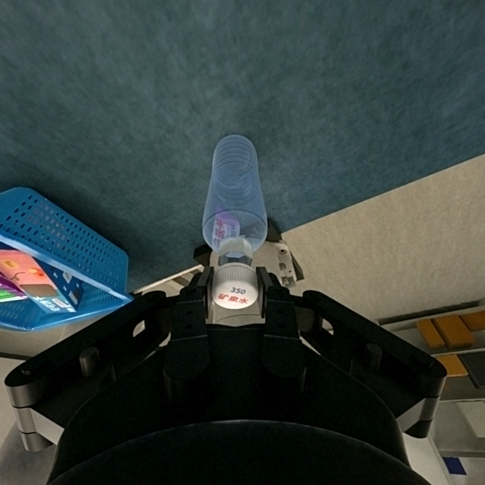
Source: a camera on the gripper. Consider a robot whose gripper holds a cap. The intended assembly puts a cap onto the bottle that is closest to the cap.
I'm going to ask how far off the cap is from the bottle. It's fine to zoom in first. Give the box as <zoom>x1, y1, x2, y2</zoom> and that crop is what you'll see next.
<zoom>180, 210, 280, 310</zoom>
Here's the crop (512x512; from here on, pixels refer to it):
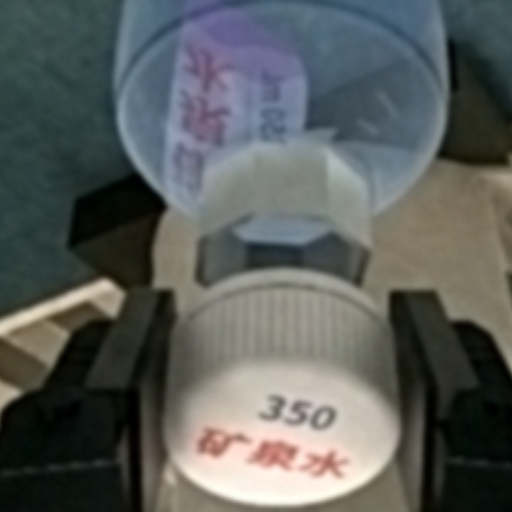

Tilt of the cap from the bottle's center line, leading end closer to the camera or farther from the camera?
farther

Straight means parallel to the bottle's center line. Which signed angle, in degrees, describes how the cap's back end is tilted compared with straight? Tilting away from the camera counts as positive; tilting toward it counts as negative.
-10°

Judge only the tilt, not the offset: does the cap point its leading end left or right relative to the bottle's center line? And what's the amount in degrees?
0 degrees

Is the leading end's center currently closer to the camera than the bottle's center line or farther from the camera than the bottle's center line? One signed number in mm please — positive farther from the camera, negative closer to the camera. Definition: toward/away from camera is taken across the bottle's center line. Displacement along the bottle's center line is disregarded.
6.6

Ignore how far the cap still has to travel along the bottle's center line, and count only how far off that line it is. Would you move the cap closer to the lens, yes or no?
Yes
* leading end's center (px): (282, 346)
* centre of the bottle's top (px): (281, 266)
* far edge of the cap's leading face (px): (282, 416)
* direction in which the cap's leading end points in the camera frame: [-0.03, -0.62, 0.78]
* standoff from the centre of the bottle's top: 10.0 mm
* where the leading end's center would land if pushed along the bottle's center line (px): (282, 291)
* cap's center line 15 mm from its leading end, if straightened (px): (282, 440)
